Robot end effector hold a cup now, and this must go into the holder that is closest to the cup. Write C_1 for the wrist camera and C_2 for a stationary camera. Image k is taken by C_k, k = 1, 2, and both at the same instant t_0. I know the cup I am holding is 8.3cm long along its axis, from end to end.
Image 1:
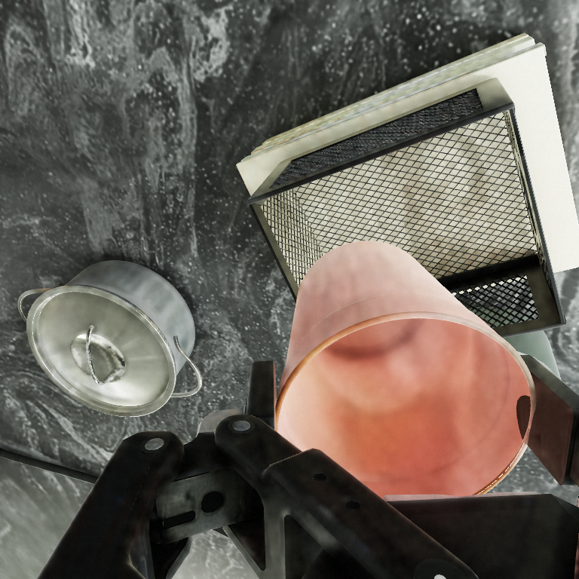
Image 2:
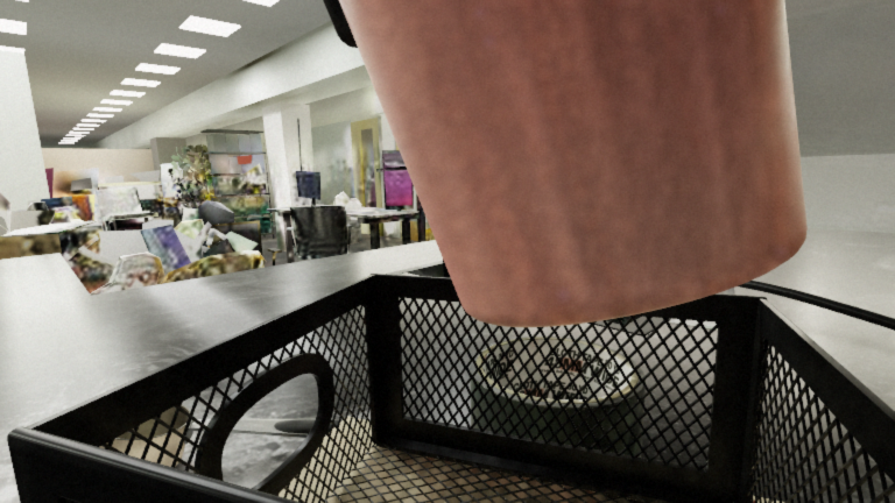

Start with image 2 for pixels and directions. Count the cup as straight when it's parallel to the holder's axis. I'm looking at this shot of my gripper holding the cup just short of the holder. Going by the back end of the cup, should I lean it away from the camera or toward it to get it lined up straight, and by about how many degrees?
Toward the camera, 2.6°
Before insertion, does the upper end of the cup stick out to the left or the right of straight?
left
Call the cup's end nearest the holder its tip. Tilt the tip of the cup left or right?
Left
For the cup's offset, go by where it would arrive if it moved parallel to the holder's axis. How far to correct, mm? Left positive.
20.3 mm
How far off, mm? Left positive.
-20.3 mm
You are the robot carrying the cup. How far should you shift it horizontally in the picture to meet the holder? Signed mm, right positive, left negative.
-20.3 mm
